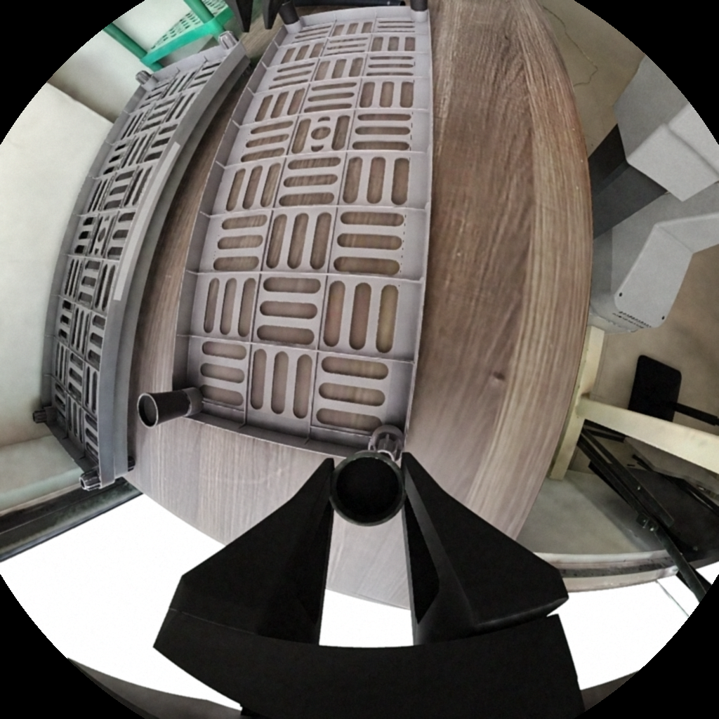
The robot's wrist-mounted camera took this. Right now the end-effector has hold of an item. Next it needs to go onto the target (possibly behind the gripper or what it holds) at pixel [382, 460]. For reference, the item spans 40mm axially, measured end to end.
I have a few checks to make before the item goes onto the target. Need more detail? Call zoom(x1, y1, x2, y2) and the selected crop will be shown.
zoom(270, 360, 450, 540)
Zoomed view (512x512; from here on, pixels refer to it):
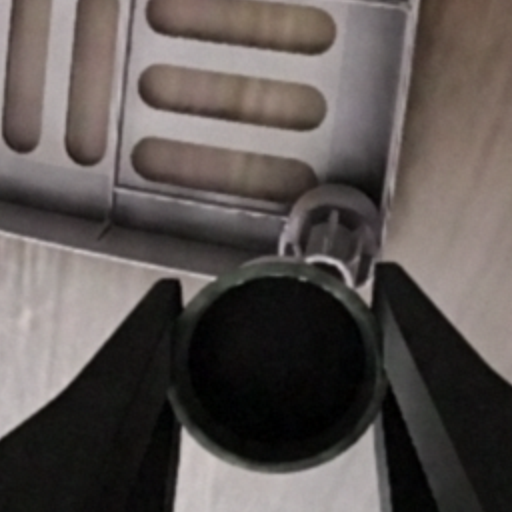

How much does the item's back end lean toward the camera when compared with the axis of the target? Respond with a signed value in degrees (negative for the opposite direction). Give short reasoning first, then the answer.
Leading end at [277, 319]
30 mm back along its center line: [277, 355]
If it were straight, that would be at [246, 403]
The difference has a component of 51.2 px toward the camera
At about 6.25 px/mm, that's 51.2 / 6.25 = 8.2 mm
Its back end leans asin(8.2 / 30) = 16° that way, so its leading end points away from the camera
Answer: 16

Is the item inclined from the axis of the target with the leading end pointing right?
No

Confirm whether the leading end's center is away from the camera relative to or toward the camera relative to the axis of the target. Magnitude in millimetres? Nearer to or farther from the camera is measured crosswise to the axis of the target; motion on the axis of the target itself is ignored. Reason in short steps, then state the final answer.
Leading end at [277, 319], target at [319, 285]
Gap along the axis ≈ 34.5 mm
Pushed straight on, it lands at [301, 254]
Its miss has a component of 25.2 px toward the camera
Scale that way ≈ 4.38 px/mm
Offset = 25.2 / 4.38 = 5.8 mm
Answer: Toward, 5.8 mm

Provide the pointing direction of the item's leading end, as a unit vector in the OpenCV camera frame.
[0.03, 0.22, 0.97]
